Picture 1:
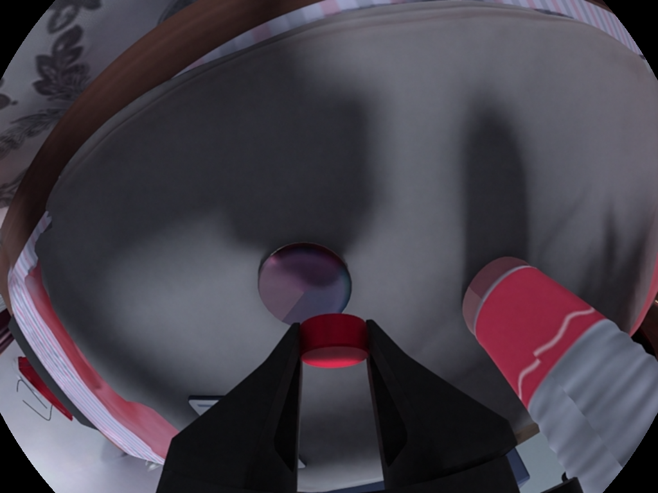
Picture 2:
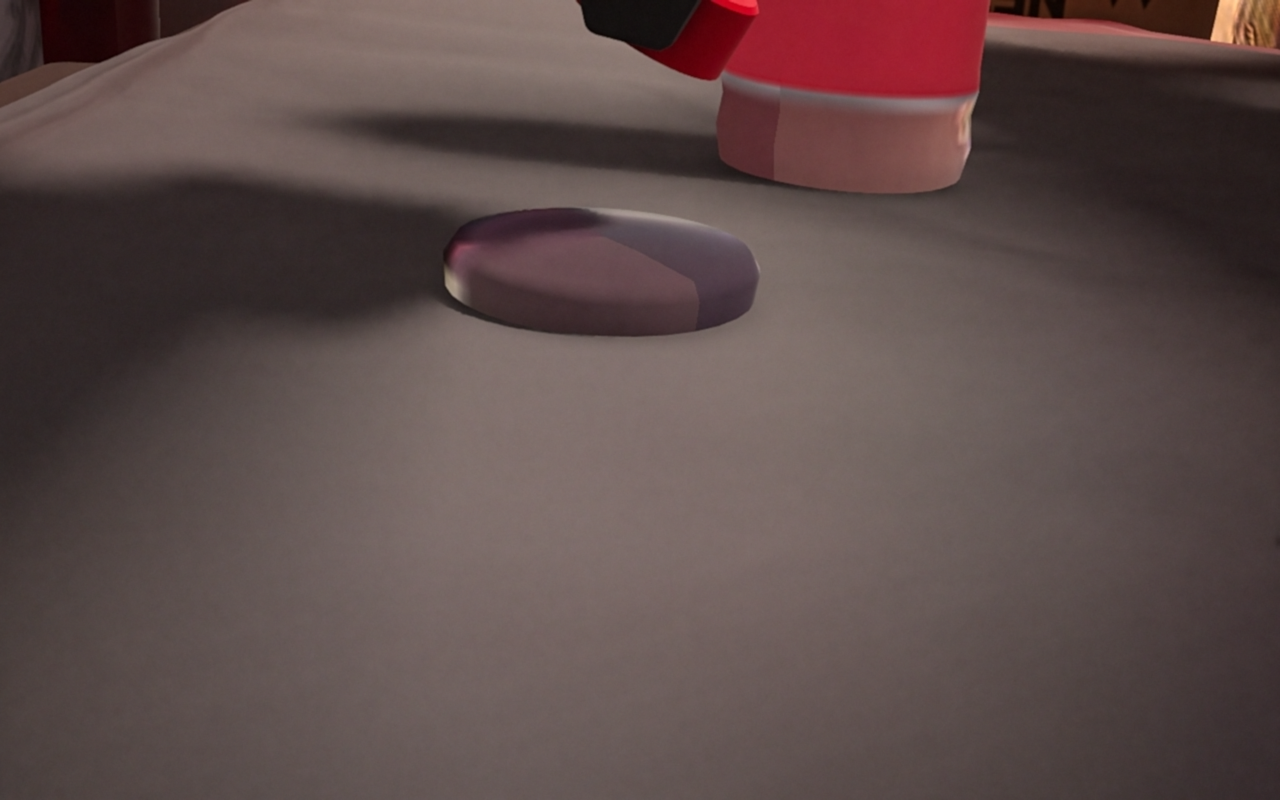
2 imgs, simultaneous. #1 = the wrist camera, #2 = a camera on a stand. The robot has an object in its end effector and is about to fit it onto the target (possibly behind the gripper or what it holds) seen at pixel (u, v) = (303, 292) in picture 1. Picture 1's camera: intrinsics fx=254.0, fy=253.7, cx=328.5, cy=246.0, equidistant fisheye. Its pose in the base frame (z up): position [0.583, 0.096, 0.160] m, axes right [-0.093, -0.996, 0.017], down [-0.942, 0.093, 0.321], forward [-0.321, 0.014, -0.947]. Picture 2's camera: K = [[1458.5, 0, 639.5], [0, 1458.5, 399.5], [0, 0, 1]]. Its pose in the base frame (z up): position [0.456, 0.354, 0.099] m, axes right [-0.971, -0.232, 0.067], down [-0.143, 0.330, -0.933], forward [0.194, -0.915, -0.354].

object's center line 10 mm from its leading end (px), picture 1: [334, 349]
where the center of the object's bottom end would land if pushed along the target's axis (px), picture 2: [633, 218]
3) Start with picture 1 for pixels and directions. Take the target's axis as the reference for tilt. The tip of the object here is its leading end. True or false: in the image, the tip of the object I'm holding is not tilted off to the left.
False
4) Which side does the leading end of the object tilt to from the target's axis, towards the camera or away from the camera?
towards
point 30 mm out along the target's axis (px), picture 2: [613, 61]
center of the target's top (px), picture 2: [603, 237]
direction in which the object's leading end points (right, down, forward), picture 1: [-0.03, -0.72, 0.69]
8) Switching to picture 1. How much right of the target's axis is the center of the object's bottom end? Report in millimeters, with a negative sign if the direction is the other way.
16
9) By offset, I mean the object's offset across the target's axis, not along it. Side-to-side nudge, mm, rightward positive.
-16 mm
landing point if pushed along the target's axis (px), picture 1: [331, 293]
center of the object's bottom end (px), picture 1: [333, 329]
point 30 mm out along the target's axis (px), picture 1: [298, 324]
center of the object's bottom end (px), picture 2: [645, 31]
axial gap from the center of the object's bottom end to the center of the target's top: 33 mm
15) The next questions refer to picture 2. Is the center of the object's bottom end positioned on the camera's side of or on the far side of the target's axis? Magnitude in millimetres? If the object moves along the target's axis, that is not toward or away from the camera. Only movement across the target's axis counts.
far side, 15 mm
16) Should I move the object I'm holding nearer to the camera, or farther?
I should move it nearer.
